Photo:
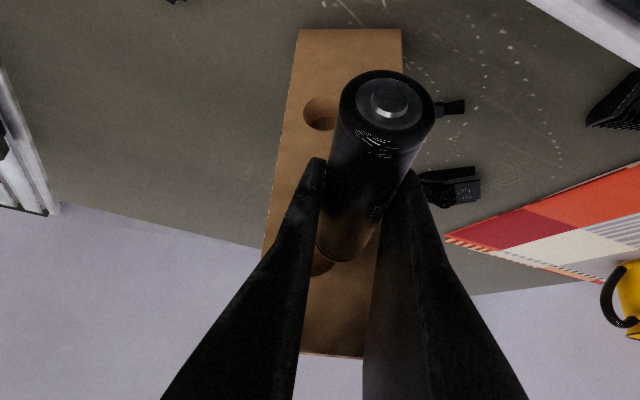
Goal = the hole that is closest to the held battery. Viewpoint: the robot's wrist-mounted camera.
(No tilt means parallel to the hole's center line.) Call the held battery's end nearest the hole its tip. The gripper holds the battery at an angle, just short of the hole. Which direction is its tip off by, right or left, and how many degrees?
Left, 10 degrees
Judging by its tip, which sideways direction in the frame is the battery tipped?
Left
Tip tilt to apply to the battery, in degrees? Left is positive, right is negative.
-10°
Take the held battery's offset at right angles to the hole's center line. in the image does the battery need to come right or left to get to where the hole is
left
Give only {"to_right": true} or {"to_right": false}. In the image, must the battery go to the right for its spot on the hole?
{"to_right": false}
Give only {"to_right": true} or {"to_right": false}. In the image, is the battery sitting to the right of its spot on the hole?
{"to_right": true}
